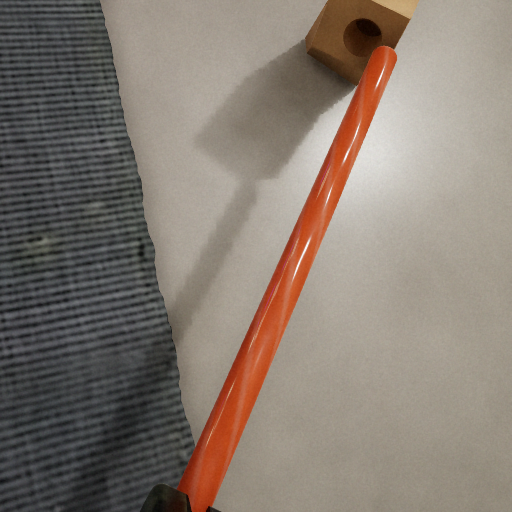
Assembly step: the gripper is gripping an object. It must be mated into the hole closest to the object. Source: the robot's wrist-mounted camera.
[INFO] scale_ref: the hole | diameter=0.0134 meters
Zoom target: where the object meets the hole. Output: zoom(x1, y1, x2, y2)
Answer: zoom(320, 0, 480, 160)
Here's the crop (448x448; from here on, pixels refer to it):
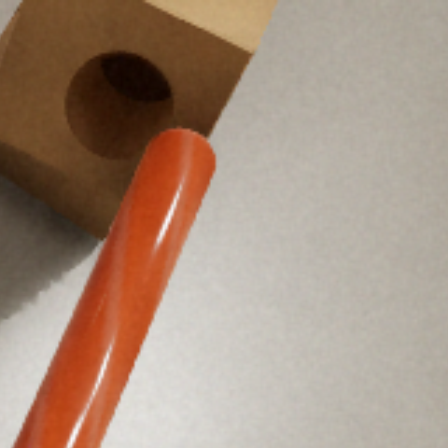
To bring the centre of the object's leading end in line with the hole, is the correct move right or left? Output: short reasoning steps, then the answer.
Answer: Leading end at [181, 157], hole at [118, 107]
Gap along the axis ≈ 5.4 mm
Pushed straight in, it lands at [191, 136]
Its miss has a component of 78.2 px right
Scale that way ≈ 8.17 px/mm
Offset = 78.2 / 8.17 = 9.6 mm
So: left
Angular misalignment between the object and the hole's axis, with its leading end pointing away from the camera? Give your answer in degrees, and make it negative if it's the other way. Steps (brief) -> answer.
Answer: Leading end at [181, 157]
30 mm back along its center line: [104, 335]
If it were straight, that would be at [121, 286]
The difference has a component of 55.5 px away from the camera
At about 8.12 px/mm, that's 55.5 / 8.12 = 6.8 mm
Its back end leans asin(6.8 / 30) = 13° that way, so its leading end points towards the camera
So: -13
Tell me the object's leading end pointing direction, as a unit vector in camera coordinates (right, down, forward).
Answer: [0.39, -0.82, 0.41]
